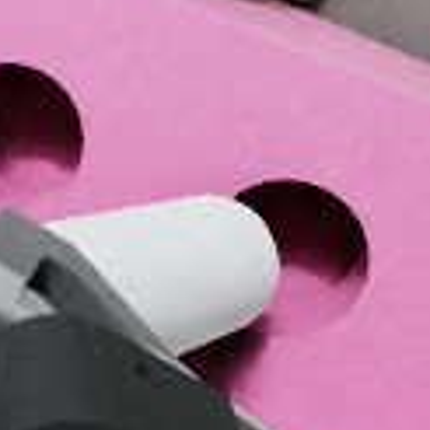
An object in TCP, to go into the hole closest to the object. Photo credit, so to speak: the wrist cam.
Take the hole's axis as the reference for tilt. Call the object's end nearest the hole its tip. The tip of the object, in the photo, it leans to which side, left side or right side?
right

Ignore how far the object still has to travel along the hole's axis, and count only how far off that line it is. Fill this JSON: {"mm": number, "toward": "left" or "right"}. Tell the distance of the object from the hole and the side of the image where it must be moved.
{"mm": 14.8, "toward": "right"}

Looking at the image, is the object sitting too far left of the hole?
Yes

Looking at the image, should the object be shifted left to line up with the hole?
No

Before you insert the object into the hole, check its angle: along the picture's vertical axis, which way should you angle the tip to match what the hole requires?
Up

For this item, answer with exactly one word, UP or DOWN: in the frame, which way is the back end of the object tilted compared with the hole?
UP
